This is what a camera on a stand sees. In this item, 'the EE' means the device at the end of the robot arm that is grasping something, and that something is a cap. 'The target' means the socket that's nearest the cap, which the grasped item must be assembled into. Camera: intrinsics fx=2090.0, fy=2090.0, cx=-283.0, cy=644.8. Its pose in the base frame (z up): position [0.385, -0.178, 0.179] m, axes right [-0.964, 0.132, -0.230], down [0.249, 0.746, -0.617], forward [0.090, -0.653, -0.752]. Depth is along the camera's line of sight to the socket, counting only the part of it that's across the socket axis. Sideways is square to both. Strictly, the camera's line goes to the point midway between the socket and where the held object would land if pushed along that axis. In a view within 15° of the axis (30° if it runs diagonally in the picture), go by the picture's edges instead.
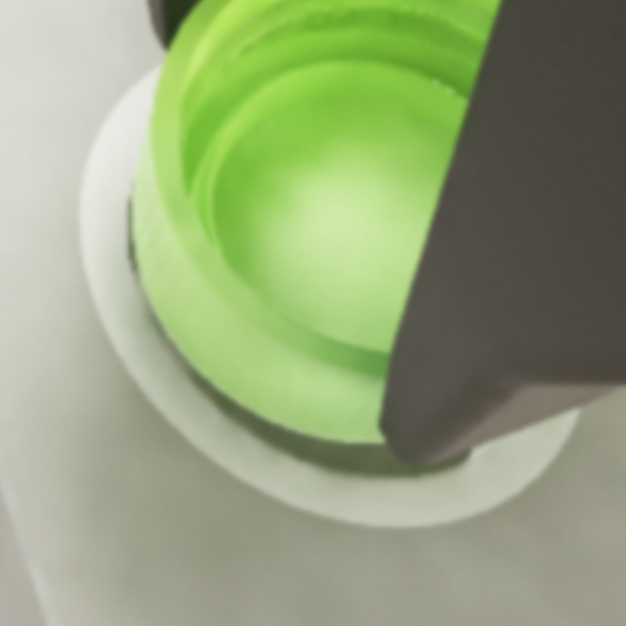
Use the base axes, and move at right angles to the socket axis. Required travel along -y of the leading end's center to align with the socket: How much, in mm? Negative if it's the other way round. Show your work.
Move right ≈ 0.9 mm, along [-0.57, 0.65, -0.50]
Move to the far side ≈ 1.4 mm, along [-0.74, -0.68, -0.04]
y: 0.9 × 0.65 + 1.4 × -0.68 = -0.4 mm
Answer: 0.4

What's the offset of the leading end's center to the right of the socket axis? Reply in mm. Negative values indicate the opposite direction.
-0.9

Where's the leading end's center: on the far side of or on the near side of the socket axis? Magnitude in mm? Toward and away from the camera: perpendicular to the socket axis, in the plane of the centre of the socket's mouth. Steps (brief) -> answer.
Leading end at (348, 239), socket at (339, 270)
Gap along the axis ≈ 4.4 mm
Pushed straight in, it lands at (318, 274)
Its miss has a component of 16.2 px to the near side
Scale that way ≈ 11.28 px/mm
Offset = 16.2 / 11.28 = 1.4 mm
Answer: 1.4 mm to the near side

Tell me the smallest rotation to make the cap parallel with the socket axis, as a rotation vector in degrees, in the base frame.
[3, -13, 6]

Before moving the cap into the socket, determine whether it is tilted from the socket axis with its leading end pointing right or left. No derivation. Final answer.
right

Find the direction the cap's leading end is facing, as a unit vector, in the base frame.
[0.12, -0.42, -0.90]

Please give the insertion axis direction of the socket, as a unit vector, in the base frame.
[0.36, -0.34, -0.87]

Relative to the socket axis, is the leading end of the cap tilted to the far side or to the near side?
far side

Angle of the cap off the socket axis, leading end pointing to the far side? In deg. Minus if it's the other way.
13

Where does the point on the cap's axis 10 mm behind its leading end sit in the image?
(388, 165)

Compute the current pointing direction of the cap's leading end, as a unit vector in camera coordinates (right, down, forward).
[0.04, 0.28, 0.96]

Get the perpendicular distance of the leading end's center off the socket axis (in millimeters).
1.7
